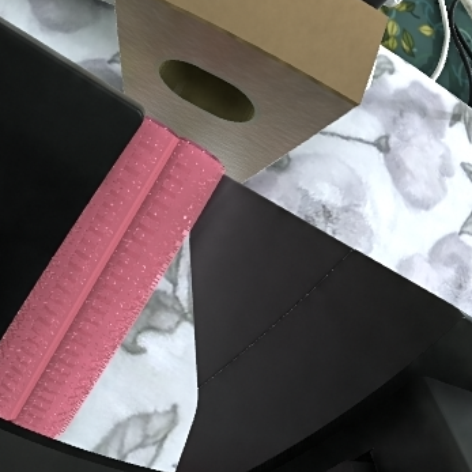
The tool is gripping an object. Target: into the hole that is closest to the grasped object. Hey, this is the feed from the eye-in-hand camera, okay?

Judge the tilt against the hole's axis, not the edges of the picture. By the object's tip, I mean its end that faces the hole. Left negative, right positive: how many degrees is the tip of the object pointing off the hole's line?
2.3°
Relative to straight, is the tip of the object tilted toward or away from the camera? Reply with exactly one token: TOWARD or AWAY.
TOWARD
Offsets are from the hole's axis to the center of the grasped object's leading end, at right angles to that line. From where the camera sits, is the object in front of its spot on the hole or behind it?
in front
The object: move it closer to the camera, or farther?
Farther
